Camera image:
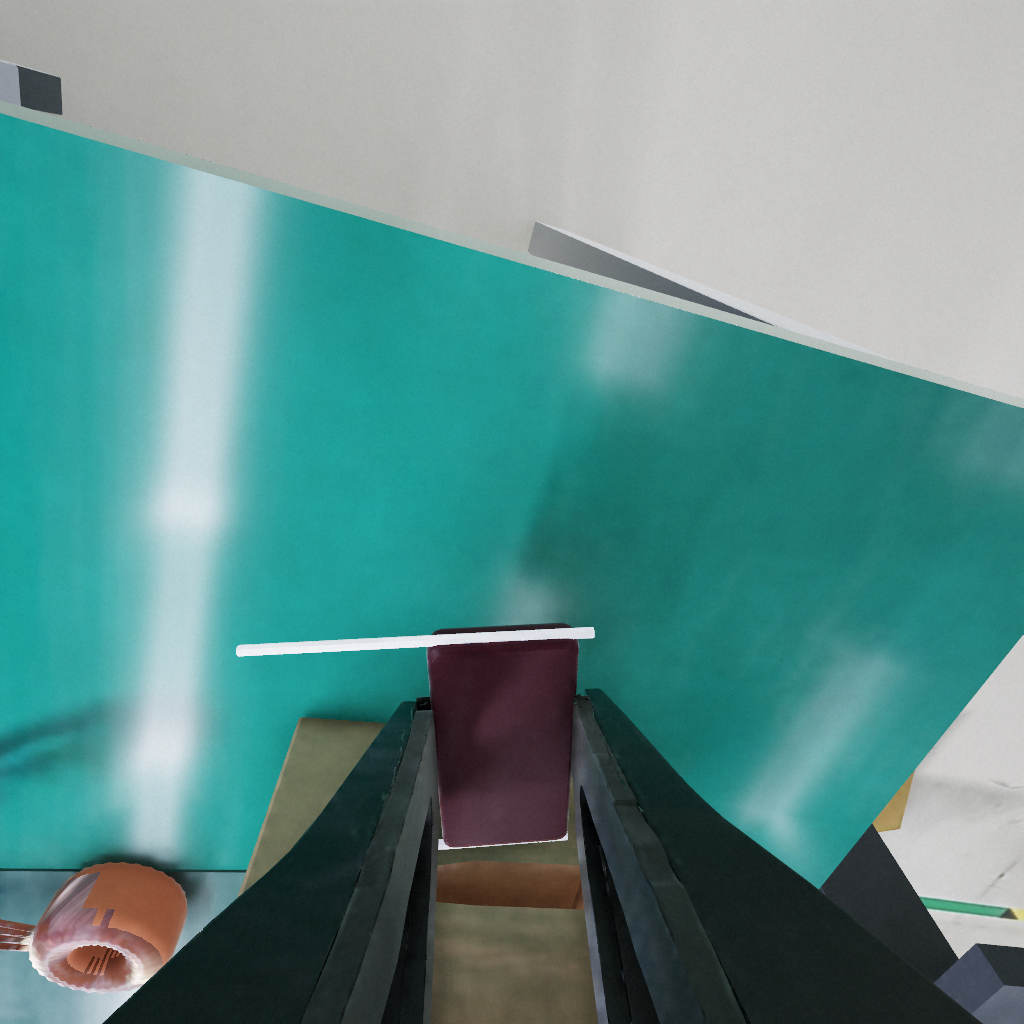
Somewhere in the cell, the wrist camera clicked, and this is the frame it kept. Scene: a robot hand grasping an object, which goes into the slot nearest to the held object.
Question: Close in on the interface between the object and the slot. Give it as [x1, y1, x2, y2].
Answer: [140, 514, 650, 1024]
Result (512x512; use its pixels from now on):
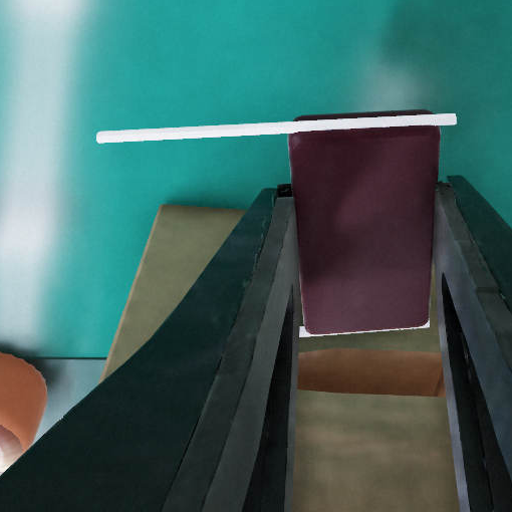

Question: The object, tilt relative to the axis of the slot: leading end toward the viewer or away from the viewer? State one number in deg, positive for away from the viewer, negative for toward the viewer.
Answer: -2

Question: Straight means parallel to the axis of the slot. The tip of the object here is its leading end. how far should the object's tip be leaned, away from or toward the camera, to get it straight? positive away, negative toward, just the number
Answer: +2°

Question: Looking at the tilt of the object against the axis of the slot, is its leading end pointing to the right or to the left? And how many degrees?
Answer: 9° right

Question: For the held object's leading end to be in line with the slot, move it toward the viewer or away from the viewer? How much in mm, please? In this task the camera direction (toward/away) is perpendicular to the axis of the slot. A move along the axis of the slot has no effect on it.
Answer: 2 mm away

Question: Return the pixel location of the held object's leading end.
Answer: (300, 333)

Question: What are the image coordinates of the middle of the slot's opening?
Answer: (328, 369)

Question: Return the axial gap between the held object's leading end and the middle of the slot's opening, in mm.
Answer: 12

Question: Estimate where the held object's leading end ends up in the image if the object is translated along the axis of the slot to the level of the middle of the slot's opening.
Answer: (294, 374)

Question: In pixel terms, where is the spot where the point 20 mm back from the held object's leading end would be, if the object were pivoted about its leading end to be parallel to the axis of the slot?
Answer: (311, 252)
